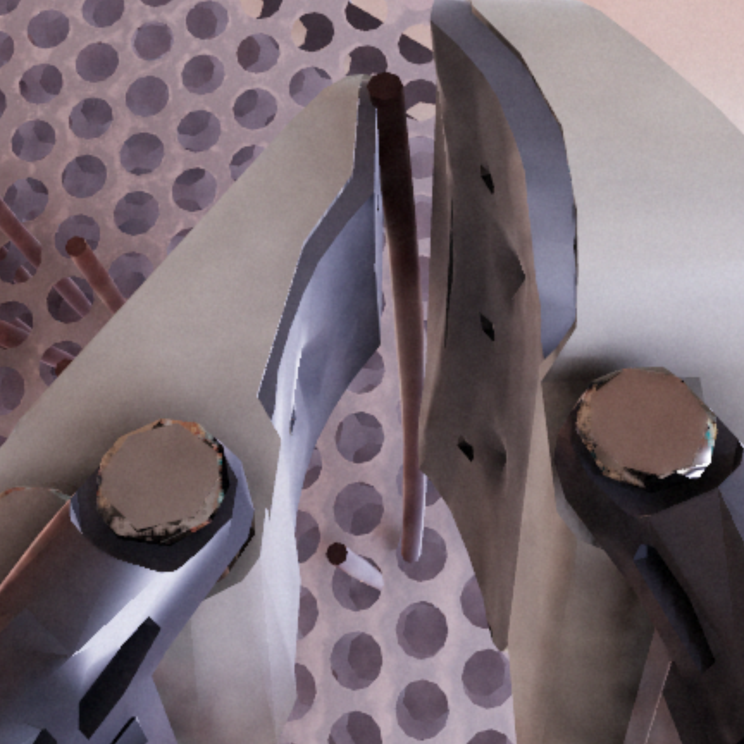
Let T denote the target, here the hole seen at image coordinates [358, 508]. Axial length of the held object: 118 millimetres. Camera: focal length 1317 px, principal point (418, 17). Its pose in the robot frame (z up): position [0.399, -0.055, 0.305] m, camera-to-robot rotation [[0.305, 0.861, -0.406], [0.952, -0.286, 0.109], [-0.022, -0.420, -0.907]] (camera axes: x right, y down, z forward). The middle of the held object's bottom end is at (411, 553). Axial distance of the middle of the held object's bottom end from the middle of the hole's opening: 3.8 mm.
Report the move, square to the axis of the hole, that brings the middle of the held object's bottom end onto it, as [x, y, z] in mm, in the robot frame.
[-9.1, -6.0, 0.0]
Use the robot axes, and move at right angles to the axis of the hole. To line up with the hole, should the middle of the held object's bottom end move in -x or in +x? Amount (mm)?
-x, 9.1 mm
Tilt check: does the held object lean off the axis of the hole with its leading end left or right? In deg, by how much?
Left, 0.4 degrees
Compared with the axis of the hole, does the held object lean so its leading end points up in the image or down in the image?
Down
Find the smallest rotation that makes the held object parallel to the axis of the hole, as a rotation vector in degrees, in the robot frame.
[5, 15, 0]
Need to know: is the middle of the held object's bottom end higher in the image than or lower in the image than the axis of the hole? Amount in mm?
Lower, 6.8 mm
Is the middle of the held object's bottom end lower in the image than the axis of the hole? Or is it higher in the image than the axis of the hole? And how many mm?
Lower, 6.8 mm
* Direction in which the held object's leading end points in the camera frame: [0.01, 0.65, 0.76]
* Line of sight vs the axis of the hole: 5.7 degrees
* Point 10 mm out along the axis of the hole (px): (354, 503)
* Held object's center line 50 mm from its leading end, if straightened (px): (399, 532)
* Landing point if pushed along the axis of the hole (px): (411, 555)
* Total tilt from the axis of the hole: 15.7 degrees
